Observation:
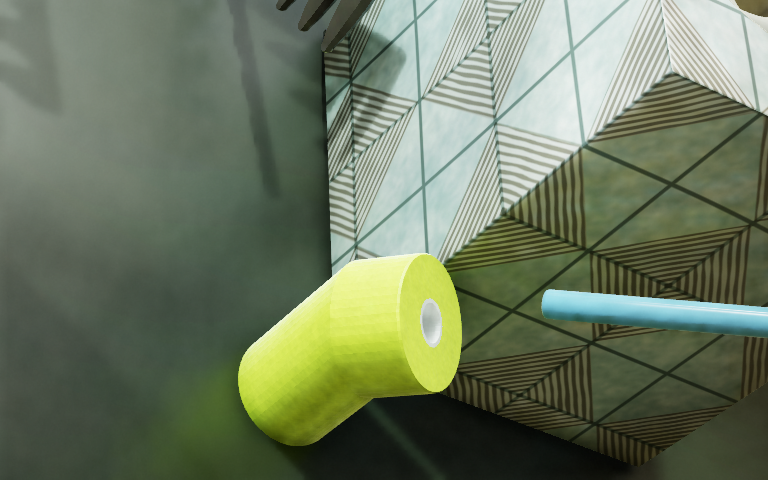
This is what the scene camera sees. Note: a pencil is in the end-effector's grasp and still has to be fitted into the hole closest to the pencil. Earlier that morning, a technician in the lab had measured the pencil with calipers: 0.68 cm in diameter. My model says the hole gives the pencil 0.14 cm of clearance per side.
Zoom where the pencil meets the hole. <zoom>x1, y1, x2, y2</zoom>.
<zoom>350, 150, 680, 480</zoom>
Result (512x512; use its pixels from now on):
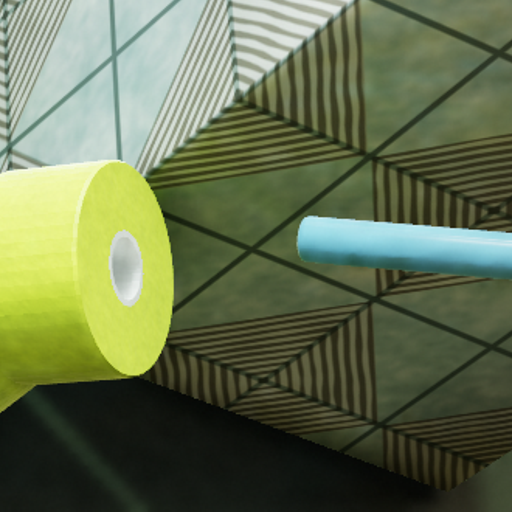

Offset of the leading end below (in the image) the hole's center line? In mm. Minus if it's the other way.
-2.0

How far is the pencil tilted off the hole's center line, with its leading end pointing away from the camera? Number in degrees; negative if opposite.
-9

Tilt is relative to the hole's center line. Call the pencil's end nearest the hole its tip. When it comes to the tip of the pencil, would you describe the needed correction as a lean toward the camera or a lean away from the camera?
Away

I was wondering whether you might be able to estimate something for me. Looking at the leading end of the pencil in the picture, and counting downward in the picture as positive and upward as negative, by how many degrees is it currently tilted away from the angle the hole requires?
-10°

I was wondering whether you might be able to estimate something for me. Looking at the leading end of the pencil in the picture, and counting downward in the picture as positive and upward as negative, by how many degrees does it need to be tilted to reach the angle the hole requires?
+10°

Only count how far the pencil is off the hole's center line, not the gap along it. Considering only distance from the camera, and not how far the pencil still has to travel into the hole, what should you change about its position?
Move it closer to the camera

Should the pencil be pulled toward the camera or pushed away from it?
pulled
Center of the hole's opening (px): x=126, y=268
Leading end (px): x=300, y=238
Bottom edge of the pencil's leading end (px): x=299, y=261
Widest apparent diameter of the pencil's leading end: 46 px
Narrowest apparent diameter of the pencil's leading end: 11 px
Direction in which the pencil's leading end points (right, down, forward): [-0.94, -0.07, 0.32]
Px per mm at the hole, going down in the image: 6.6
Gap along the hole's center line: 28.1 mm
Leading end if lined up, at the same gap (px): x=296, y=252
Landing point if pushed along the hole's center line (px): x=131, y=254
